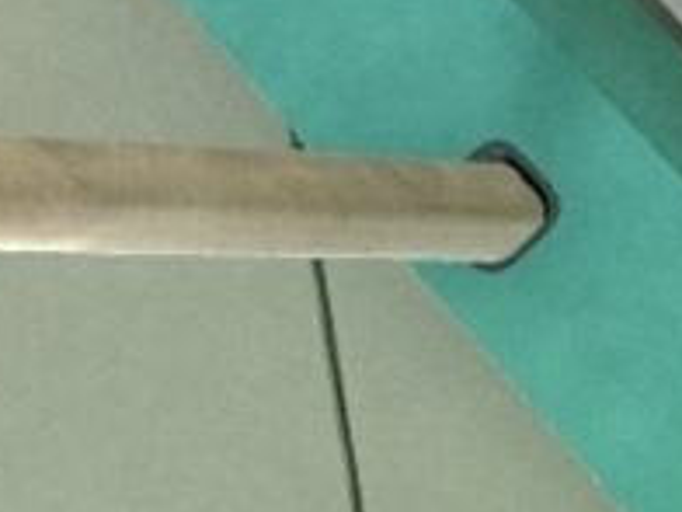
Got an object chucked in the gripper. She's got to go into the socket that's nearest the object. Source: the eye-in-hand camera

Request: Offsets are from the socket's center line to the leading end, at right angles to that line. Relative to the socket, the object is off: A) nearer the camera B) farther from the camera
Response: A
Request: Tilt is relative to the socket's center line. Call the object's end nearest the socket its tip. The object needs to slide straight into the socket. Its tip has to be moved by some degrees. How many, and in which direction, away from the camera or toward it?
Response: 2 degrees, away from the camera.
